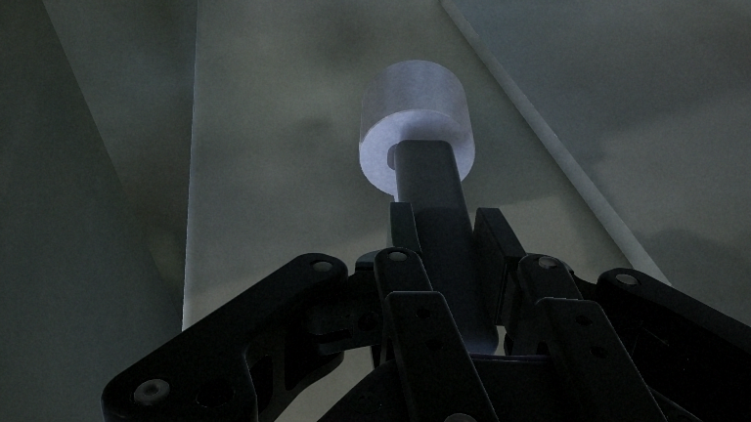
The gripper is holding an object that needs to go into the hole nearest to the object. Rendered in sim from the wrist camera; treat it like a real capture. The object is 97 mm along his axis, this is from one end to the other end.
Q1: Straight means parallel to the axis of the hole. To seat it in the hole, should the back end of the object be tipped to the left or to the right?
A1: left

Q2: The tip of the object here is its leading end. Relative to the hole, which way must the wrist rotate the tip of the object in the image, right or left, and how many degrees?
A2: Right, 3.7 degrees

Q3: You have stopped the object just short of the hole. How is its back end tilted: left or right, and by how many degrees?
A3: Right, 3.7°

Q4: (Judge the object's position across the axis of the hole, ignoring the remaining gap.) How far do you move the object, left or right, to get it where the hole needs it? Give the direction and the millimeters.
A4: 3 mm left

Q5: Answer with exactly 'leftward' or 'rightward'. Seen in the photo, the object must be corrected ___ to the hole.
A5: leftward

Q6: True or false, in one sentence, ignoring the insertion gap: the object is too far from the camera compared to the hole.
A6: False, it is not too far from the camera.

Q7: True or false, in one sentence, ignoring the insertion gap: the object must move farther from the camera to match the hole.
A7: True, it must move farther from the camera.

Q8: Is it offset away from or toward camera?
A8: Toward
